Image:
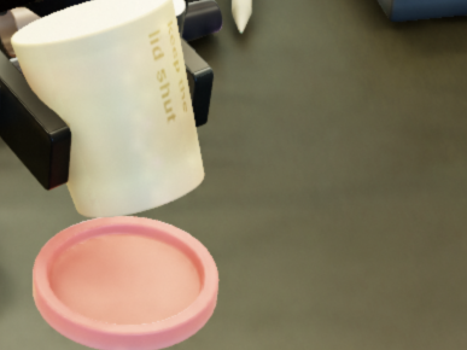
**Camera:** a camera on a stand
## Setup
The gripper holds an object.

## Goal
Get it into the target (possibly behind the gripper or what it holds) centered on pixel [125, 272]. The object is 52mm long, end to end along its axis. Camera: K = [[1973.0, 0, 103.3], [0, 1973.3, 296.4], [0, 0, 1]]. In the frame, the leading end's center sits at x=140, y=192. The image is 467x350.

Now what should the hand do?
Tilt the object's top 18 degrees right and 20 degrees closer to the camera, pivoting on its leading end. Shift the object 3.1 mm left. Then guide it straight in.
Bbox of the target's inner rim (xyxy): [48, 223, 203, 324]
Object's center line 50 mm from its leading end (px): x=93, y=24
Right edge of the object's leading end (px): x=205, y=176
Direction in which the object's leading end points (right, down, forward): [0.27, 0.91, 0.32]
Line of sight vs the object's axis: 74 degrees
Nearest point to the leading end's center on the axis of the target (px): x=129, y=195
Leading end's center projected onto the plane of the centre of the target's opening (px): x=136, y=269
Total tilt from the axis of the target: 27 degrees
